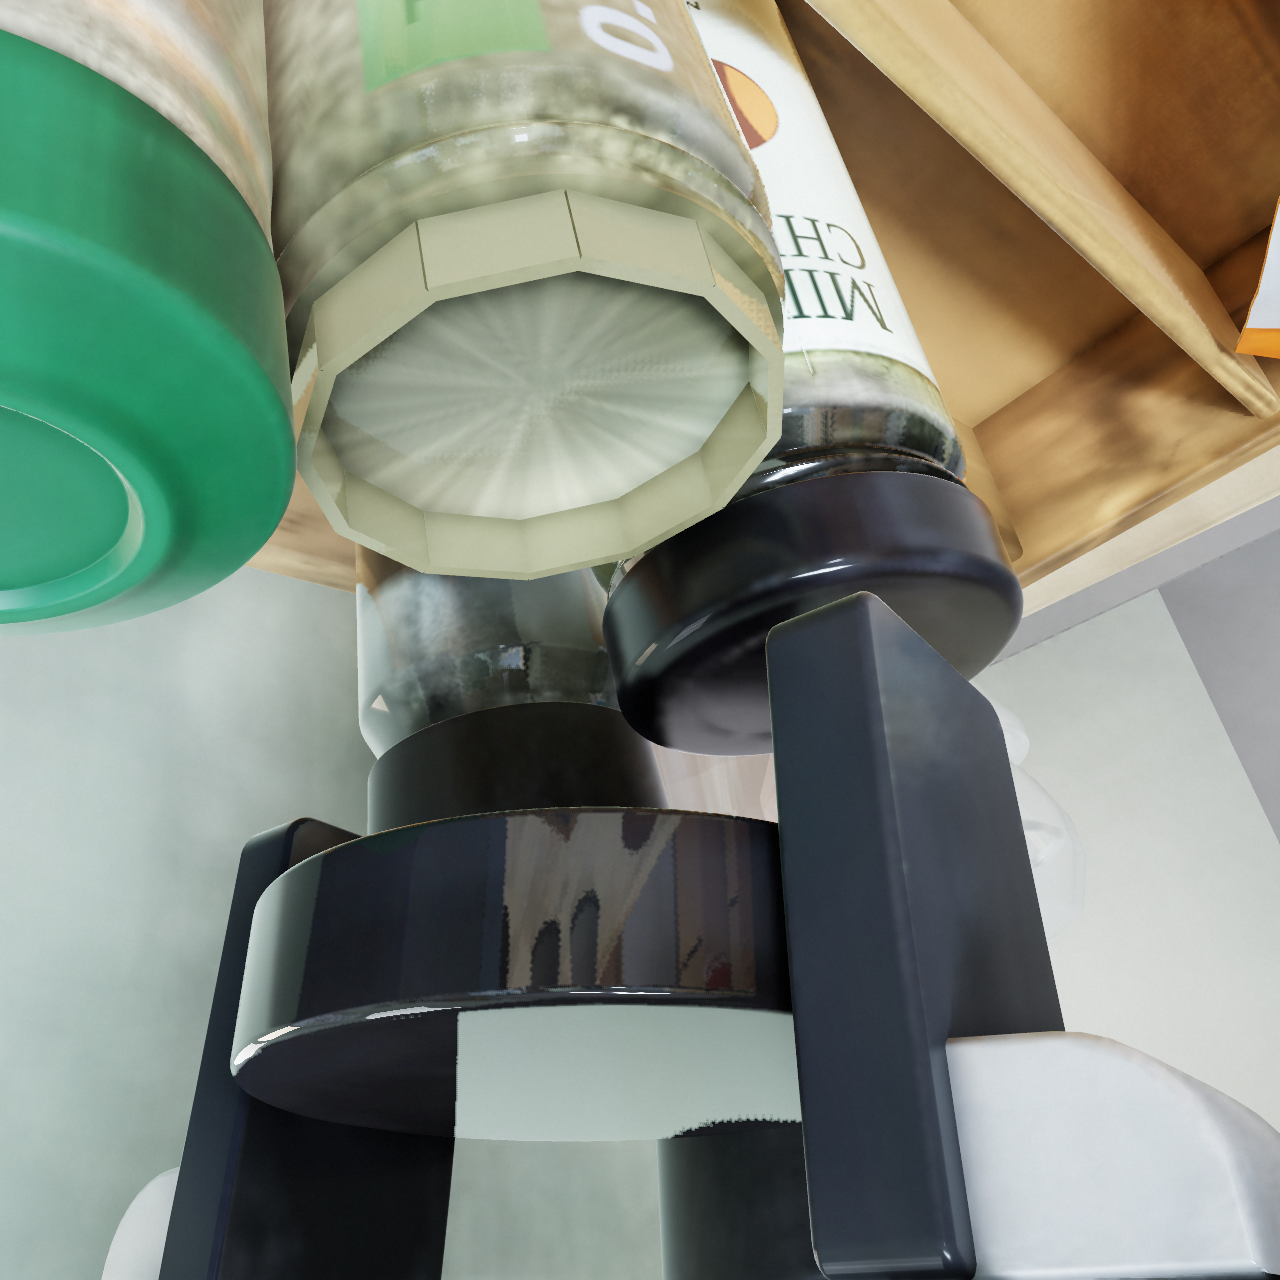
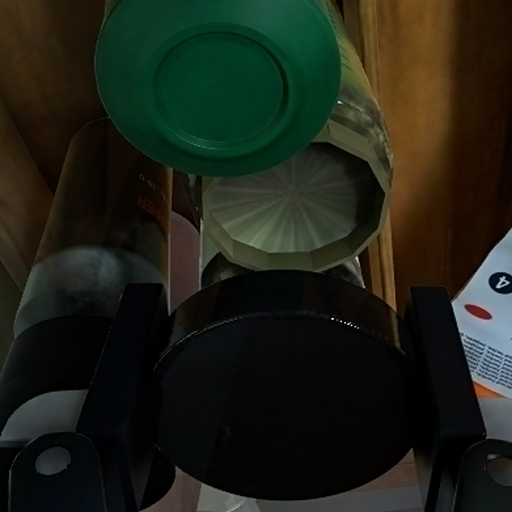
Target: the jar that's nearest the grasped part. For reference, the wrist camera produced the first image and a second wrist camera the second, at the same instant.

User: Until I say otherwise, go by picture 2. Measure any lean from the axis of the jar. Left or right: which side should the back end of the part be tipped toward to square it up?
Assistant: Right
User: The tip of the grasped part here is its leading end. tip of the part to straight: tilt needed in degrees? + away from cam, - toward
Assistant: -9.7°
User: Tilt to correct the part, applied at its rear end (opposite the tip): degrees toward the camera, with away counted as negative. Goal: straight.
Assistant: -9.7°
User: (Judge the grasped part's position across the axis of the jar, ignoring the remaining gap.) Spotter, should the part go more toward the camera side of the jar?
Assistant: Yes
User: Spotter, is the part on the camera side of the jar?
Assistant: No
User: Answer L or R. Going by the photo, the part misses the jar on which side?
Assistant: L
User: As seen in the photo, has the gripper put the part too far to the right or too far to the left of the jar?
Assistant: It has put it too far to the left.
